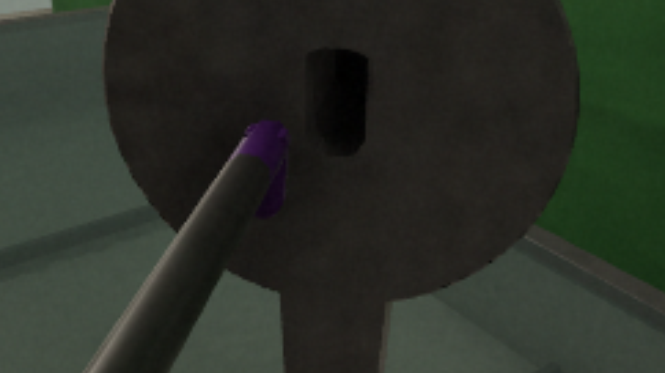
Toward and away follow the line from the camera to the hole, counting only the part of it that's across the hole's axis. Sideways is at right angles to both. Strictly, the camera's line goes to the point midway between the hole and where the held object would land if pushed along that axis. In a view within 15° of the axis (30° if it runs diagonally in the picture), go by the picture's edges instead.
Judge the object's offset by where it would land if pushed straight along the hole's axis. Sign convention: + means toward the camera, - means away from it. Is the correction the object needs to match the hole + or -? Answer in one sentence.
The correction is +.

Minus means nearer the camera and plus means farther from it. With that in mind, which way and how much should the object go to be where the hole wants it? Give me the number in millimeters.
-8.4 mm

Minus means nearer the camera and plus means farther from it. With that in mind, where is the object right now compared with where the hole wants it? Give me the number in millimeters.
+8.4 mm

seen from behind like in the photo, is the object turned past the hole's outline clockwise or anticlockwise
clockwise

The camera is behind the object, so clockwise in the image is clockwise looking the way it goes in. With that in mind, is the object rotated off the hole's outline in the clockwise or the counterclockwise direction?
It's rotated off in the clockwise direction.

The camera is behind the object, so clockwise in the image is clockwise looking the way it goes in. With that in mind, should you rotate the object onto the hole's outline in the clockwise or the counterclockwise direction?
Rotate it in the counterclockwise direction.

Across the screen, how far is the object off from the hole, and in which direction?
4.0 mm to the left

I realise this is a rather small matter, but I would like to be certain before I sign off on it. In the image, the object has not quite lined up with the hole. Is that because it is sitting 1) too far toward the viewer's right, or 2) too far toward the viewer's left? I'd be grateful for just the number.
2
